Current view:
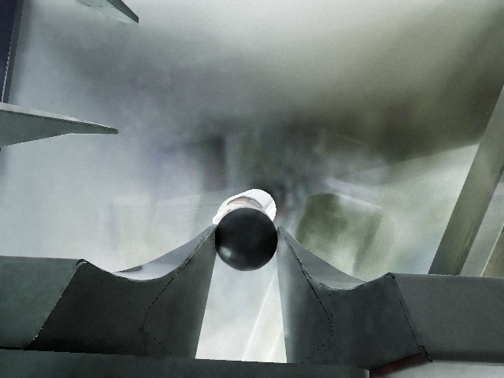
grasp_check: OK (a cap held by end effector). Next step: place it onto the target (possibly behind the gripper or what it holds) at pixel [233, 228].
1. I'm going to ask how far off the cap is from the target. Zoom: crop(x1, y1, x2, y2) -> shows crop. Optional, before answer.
crop(170, 180, 290, 300)
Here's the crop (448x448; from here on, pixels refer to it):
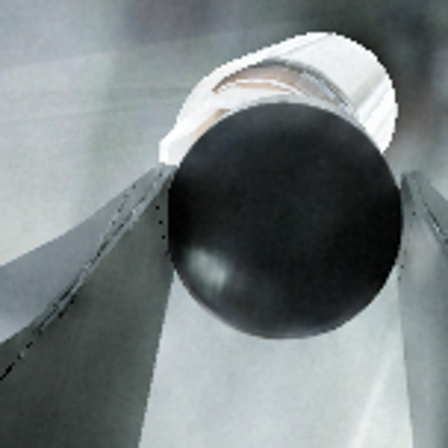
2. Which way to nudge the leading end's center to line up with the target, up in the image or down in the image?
up
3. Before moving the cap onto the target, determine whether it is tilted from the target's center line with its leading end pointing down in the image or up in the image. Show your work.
Leading end at [287, 201]
10 mm back along its center line: [285, 212]
If it were straight, that would be at [274, 217]
The difference has a component of 5.6 px up in the image
At about 6.14 px/mm, that's 5.6 / 6.14 = 0.9 mm
Its back end leans asin(0.9 / 10) = 5° that way, so its leading end points down in the image
Final answer: down
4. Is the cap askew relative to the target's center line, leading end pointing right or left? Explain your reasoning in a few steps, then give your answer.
Leading end at [287, 201]
10 mm back along its center line: [285, 212]
If it were straight, that would be at [274, 217]
The difference has a component of 10.4 px right
At about 6.12 px/mm, that's 10.4 / 6.12 = 1.7 mm
Its back end leans asin(1.7 / 10) = 10° that way, so its leading end points left
Final answer: left
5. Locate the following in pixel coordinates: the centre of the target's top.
[237, 180]
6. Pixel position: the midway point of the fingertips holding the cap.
[287, 158]
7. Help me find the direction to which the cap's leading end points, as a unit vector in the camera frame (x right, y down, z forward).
[0.01, 0.02, 1.00]
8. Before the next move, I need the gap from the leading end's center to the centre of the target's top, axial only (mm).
5.9 mm
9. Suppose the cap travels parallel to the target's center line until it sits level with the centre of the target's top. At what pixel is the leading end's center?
[294, 193]
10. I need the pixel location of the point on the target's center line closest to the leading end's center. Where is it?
[228, 188]
